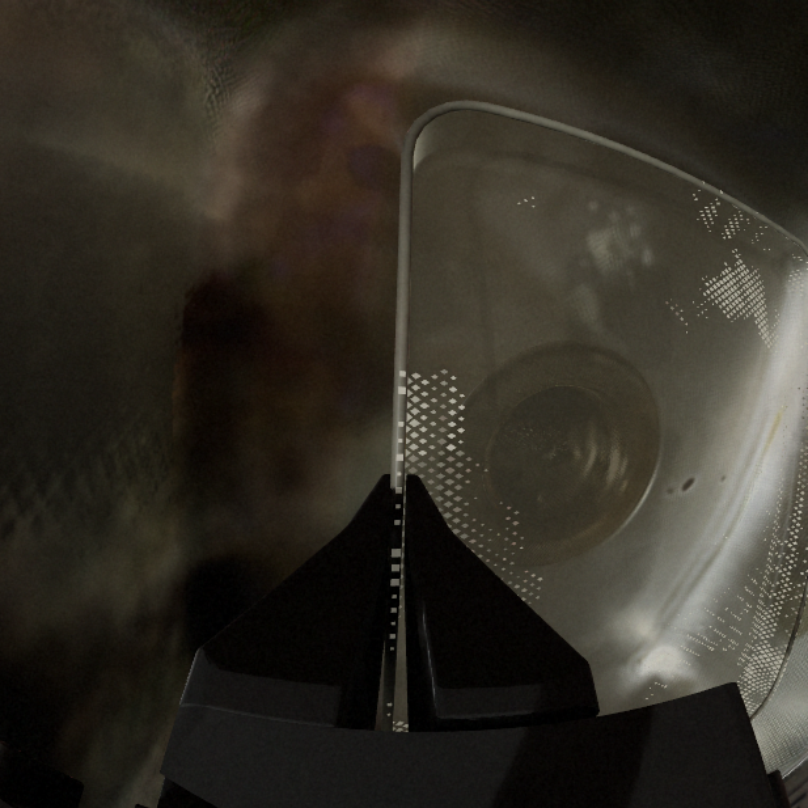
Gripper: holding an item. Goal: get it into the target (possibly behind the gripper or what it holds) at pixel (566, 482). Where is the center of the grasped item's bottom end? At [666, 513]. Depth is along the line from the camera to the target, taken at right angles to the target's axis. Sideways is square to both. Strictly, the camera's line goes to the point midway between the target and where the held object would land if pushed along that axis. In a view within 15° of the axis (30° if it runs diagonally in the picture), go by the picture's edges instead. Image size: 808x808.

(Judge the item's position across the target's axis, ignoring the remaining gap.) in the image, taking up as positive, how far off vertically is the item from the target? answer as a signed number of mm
+21.7 mm
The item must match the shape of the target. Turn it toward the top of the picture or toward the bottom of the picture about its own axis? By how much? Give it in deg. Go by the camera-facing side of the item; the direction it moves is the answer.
6 degrees up
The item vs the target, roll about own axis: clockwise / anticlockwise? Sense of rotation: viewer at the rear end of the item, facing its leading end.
anticlockwise
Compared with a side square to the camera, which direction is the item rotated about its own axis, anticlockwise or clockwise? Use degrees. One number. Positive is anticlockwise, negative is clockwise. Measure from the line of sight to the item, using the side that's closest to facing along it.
15
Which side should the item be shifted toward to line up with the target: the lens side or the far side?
the lens side
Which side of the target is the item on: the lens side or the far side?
the far side
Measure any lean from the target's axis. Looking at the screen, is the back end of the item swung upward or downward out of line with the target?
upward
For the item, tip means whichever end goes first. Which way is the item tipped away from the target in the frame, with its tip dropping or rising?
dropping
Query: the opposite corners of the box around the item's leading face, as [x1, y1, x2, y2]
[387, 150, 782, 801]
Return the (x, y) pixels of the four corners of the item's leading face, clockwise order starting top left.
[411, 150], [782, 270], [738, 690], [387, 801]
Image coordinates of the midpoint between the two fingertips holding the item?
[399, 491]
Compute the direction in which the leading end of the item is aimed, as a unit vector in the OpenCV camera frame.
[-0.16, -0.02, 0.99]
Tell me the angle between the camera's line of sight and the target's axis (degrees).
38
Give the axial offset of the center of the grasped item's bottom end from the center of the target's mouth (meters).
0.0495
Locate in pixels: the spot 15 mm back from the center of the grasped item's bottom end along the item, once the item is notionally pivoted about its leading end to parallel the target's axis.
[687, 533]
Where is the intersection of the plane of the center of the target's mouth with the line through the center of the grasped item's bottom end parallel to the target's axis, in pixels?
[609, 461]
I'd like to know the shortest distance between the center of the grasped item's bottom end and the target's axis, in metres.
0.0242
